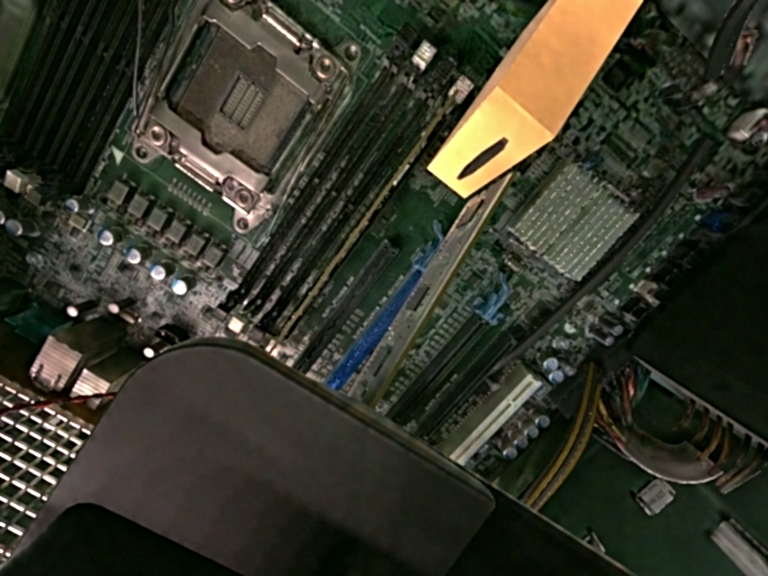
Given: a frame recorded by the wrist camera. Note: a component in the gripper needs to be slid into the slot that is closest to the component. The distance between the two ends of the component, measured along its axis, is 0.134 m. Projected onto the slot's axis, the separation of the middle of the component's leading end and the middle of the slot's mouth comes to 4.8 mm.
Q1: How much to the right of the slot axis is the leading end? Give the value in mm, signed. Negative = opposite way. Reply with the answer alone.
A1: 8.6
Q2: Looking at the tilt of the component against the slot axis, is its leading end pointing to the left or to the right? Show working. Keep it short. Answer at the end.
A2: Leading end at (490, 188)
50 mm back along its center line: (417, 306)
If it were straight, that would be at (413, 304)
The difference has a component of 4.3 px to the right
At about 3.0 px/mm, that's 4.3 / 3.0 = 1.4 mm
Its back end leans asin(1.4 / 50) = 2° that way, so its leading end points to the left
Answer: left
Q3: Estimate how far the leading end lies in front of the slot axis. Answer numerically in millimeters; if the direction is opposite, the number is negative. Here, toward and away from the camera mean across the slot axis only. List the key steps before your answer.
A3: Leading end at (490, 188), slot at (478, 162)
Gap along the axis ≈ 4.8 mm
Pushed straight in, it lands at (496, 178)
Its miss has a component of 3.9 px away from the viewer
Scale that way ≈ 1.69 px/mm
Offset = 3.9 / 1.69 = 2.3 mm
Answer: -2.3
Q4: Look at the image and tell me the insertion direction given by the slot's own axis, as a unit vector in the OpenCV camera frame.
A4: [0.56, -0.82, 0.14]
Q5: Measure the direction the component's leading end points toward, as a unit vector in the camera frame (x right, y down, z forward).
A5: [0.53, -0.83, 0.15]
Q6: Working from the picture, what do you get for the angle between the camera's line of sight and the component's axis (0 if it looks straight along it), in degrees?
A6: 59
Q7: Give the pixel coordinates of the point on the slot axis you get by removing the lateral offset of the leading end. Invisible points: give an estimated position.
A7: (471, 172)
